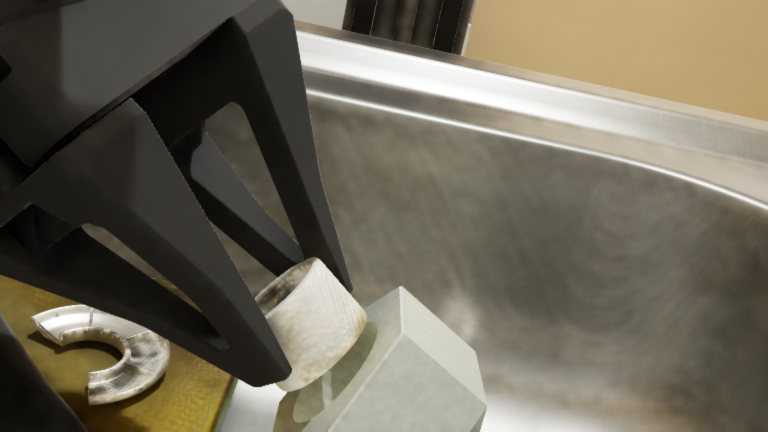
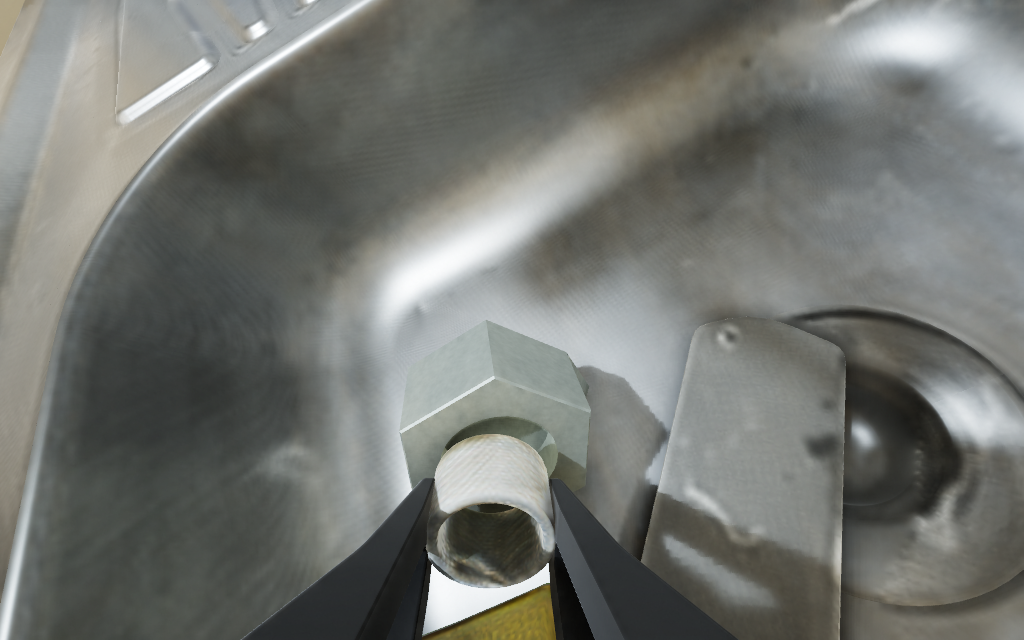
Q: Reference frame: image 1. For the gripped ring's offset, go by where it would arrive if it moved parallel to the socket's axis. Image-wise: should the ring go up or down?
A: Down
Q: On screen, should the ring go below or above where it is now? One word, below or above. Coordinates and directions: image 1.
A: below
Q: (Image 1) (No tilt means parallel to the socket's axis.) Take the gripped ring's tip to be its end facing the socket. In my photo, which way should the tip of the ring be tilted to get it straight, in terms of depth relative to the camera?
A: Toward the camera
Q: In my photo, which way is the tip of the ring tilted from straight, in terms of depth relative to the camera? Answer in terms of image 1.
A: Away from the camera
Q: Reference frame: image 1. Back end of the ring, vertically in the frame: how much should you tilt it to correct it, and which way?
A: 8°, down
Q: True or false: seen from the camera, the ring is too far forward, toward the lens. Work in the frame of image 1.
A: False
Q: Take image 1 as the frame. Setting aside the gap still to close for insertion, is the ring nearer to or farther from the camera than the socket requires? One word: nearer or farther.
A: farther
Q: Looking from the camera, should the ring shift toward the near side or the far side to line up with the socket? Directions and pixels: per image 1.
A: Near side
